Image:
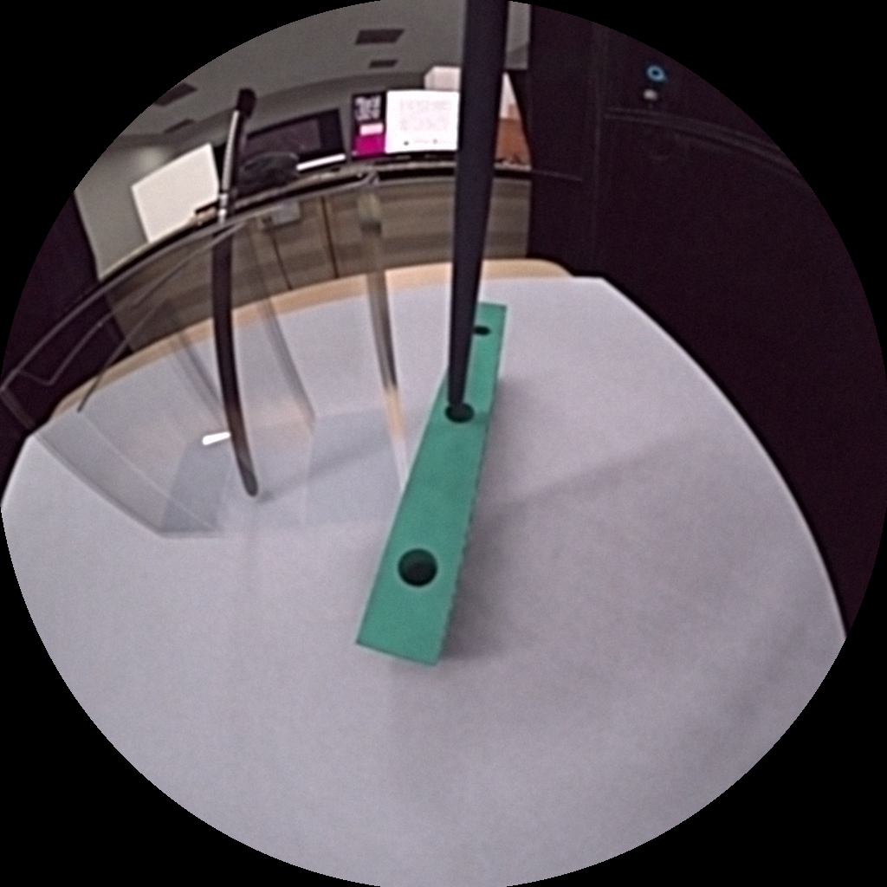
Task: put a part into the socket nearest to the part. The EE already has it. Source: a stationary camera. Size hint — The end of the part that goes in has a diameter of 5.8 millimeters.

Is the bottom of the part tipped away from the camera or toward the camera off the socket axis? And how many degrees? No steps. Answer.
6 deg toward
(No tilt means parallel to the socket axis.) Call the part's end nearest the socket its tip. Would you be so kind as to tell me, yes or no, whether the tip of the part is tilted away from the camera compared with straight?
No
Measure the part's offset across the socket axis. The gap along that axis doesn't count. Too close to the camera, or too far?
Too close.
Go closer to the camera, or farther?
Farther.
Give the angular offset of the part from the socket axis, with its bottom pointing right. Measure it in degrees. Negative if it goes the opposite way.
-3
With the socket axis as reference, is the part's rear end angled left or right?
right
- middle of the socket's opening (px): (459, 412)
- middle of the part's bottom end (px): (454, 405)
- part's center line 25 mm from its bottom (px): (463, 311)
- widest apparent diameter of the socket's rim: 30 px
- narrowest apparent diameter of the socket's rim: 22 px
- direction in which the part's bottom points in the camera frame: [-0.05, 0.68, 0.73]
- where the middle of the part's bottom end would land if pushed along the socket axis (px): (454, 418)
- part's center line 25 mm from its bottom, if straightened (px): (457, 316)
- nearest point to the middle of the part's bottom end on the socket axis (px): (460, 398)
